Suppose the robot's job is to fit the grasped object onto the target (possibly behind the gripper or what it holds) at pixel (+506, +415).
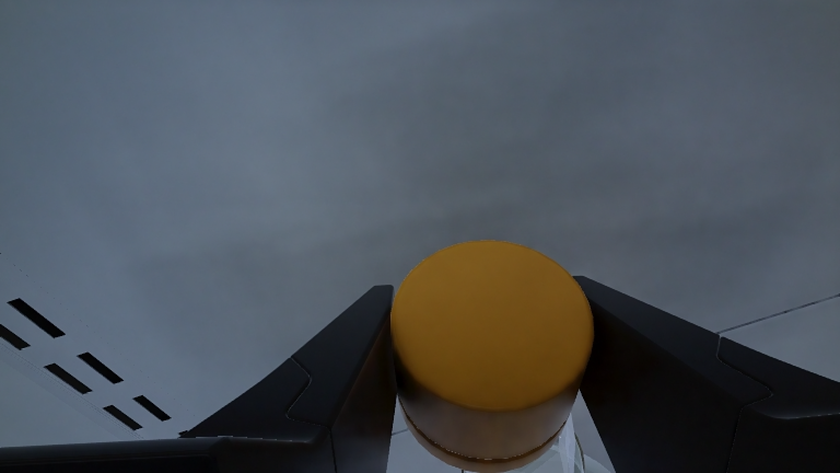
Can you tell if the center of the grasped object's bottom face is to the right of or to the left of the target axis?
left
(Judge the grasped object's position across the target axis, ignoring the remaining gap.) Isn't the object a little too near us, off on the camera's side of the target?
Yes
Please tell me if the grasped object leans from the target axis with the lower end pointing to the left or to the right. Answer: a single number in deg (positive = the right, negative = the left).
-12
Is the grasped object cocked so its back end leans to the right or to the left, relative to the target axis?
right
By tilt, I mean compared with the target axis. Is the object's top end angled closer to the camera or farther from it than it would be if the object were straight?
It's angled closer to the camera.
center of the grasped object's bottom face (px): (483, 386)
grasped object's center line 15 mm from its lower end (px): (487, 347)
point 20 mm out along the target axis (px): (490, 368)
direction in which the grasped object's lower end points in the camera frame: [0.04, 0.67, 0.74]
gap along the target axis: 17.3 mm
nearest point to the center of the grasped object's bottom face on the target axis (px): (492, 375)
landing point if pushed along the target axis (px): (497, 425)
